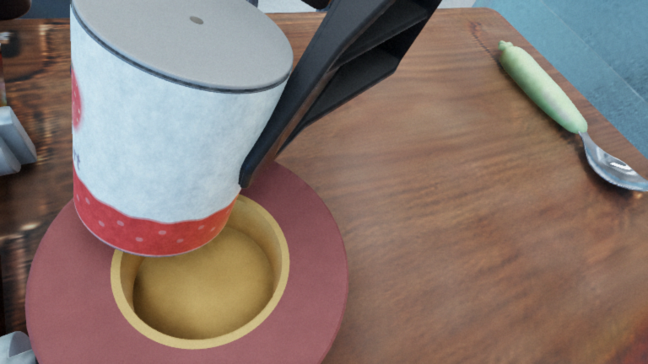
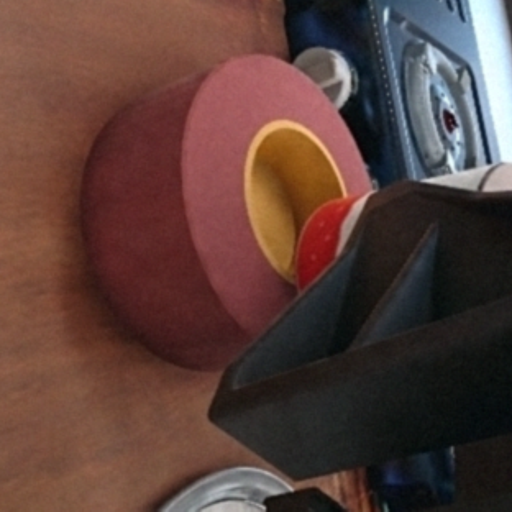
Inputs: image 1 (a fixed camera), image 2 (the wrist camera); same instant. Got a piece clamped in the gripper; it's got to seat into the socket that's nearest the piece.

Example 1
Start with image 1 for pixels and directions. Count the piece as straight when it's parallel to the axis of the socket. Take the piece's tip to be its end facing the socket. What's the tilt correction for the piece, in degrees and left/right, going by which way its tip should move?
13° right

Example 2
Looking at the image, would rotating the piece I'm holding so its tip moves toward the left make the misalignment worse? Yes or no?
Yes

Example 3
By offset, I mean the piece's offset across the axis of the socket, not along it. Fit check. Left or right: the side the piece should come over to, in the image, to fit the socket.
Right

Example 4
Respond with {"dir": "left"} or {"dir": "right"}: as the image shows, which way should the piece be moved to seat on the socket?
{"dir": "right"}

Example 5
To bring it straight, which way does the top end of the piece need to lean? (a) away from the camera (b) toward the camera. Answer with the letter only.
b

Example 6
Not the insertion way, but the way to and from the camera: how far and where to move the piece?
21.2 mm closer to the camera

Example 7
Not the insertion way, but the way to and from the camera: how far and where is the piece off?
21.2 mm too far from the camera

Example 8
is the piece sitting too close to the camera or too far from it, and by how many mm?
too far from the camera, 21.2 mm
